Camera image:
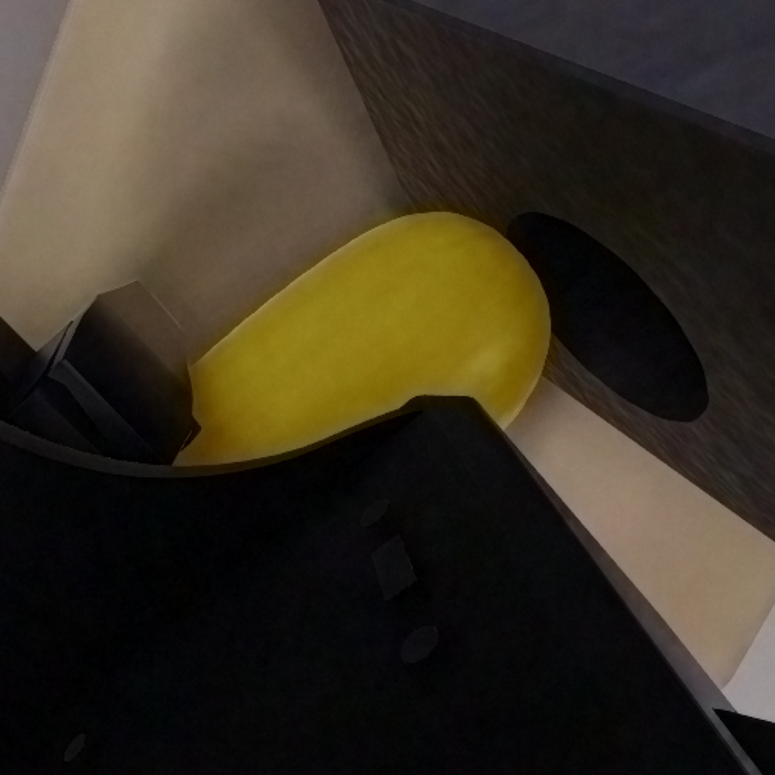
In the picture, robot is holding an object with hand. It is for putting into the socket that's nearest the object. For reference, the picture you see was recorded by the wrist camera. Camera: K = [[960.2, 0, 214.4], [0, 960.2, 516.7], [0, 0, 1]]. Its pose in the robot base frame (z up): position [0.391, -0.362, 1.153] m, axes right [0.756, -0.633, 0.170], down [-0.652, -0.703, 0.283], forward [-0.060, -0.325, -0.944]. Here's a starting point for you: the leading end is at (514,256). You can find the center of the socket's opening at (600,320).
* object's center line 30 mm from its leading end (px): (324,426)
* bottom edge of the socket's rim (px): (691,421)
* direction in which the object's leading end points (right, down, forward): [0.74, -0.66, -0.12]
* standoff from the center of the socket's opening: 1.1 mm
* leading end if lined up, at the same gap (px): (593,326)
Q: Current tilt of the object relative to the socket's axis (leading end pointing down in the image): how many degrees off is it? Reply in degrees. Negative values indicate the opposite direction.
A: -1
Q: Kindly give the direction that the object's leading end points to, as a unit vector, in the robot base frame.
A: [1.00, 0.04, 0.05]
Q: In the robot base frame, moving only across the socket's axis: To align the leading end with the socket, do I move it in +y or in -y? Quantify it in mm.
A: -y, 9.9 mm
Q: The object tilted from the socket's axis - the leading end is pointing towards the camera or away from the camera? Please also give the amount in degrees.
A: towards, 4°
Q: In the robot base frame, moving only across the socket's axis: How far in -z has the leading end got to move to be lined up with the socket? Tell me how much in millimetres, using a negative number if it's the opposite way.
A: -8.0
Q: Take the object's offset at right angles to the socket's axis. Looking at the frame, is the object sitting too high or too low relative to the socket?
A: Too high
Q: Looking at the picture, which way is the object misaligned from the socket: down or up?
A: Up
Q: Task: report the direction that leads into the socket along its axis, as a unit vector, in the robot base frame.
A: [1.00, 0.00, 0.00]
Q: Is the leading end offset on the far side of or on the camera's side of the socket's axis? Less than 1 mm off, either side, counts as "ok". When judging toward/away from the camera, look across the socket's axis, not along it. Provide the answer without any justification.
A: far side
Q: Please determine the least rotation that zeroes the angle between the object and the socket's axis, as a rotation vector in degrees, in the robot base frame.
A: [0, 3, -2]
